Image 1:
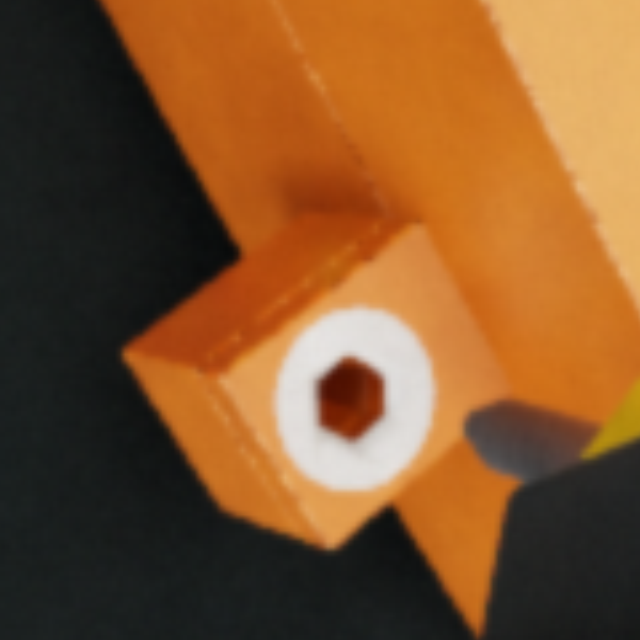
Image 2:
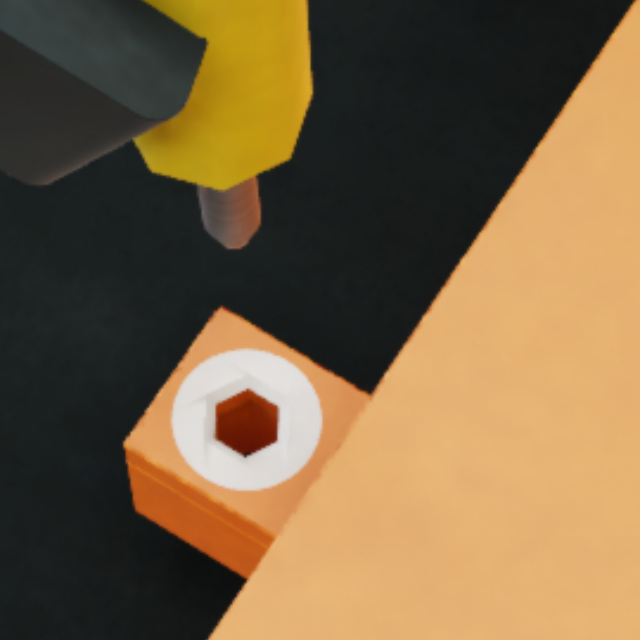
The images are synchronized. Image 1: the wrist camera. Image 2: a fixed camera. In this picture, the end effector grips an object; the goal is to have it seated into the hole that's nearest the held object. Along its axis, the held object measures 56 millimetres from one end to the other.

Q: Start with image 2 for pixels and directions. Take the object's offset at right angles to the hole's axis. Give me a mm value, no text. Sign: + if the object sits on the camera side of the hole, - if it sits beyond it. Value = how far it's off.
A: -7
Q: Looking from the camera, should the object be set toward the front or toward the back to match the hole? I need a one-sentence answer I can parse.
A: It should be set toward the front.
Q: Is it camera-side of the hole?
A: No.
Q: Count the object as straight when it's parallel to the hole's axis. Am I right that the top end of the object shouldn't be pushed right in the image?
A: No
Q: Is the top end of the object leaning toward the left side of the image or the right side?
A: Left side
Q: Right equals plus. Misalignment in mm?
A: -1 mm
